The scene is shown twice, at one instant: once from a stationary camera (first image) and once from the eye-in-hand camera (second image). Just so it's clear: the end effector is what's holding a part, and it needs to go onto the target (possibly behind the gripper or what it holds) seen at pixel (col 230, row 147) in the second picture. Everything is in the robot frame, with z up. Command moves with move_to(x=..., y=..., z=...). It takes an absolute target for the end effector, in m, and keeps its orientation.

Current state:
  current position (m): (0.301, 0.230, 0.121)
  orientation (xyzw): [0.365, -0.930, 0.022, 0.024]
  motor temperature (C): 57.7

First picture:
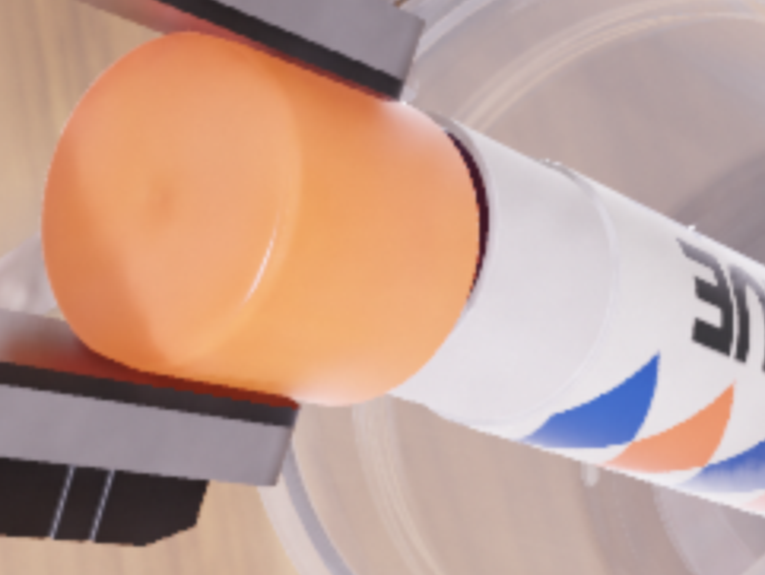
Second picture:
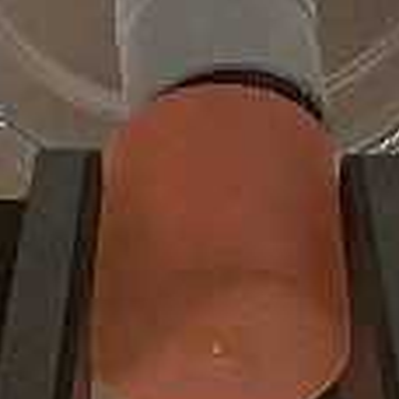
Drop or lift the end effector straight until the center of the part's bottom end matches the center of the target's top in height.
move_to(x=0.301, y=0.230, z=0.117)

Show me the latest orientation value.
[0.365, -0.930, 0.022, 0.024]
